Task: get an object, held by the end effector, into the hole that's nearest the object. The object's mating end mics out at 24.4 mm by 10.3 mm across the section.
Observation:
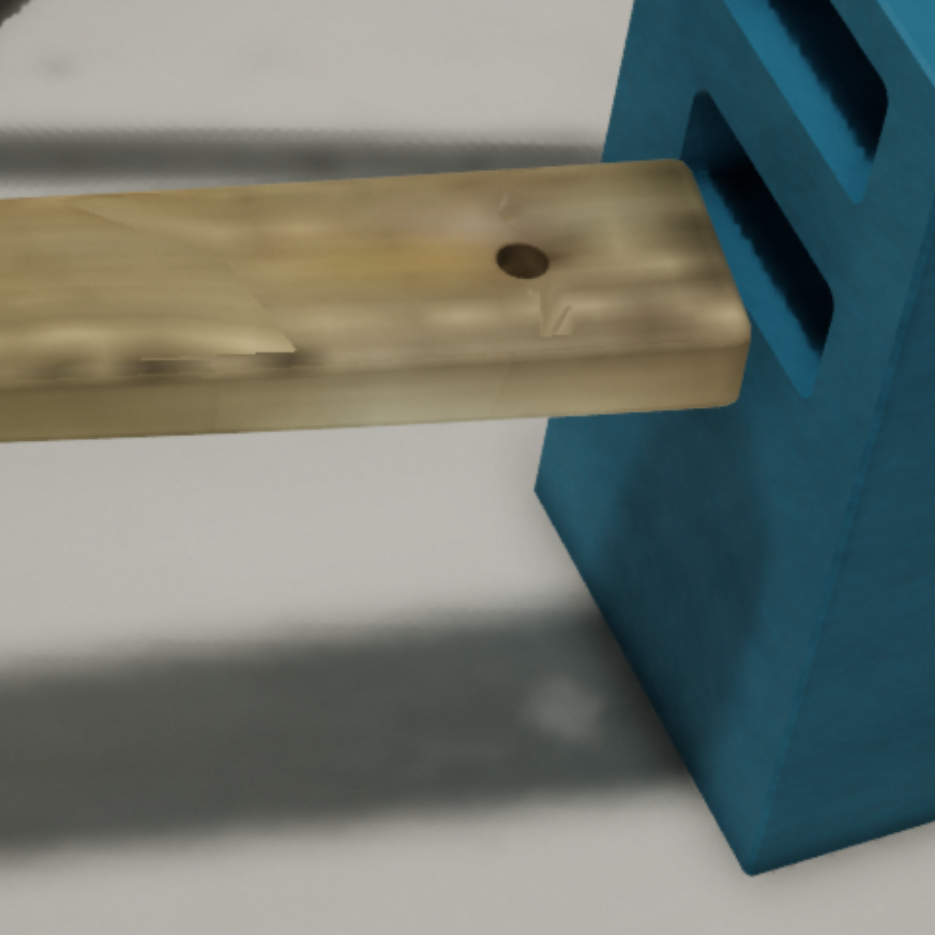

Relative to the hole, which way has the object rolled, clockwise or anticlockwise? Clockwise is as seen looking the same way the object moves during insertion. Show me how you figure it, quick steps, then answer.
Across its leading end, its midline runs from (709, 318) to (725, 239)
Matched to the hole, that would run from (708, 315) to (726, 242)
So it's rolled about 5° anticlockwise
=> Anticlockwise

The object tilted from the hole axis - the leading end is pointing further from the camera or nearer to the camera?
Nearer

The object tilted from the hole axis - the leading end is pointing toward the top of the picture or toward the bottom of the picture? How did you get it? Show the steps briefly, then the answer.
Leading end at (717, 279)
50 mm back along its center line: (167, 322)
If it were straight, that would be at (196, 406)
The difference has a component of 88.4 px toward the top of the picture
At about 11.62 px/mm, that's 88.4 / 11.62 = 7.6 mm
Its tail end leans asin(7.6 / 50) = 9° that way, so its leading end points toward the bottom of the picture
=> Down

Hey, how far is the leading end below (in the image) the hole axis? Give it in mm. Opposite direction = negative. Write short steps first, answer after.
Leading end at (717, 279), hole at (752, 241)
Gap along the axis ≈ 6.3 mm
Pushed straight in, it lands at (779, 264)
Its miss has a component of 28.7 px toward the bottom of the picture
Scale that way ≈ 11.02 px/mm
Offset = 28.7 / 11.02 = 2.6 mm
=> 2.6

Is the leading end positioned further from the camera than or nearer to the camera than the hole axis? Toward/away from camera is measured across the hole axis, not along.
Nearer

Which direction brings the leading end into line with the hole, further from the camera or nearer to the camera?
Further

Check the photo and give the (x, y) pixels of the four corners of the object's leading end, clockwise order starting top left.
(690, 151), (761, 331), (745, 410), (675, 230)

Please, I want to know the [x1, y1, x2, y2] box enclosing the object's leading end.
[675, 151, 761, 410]

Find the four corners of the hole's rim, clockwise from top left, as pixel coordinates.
(698, 75), (837, 298), (807, 409), (673, 187)
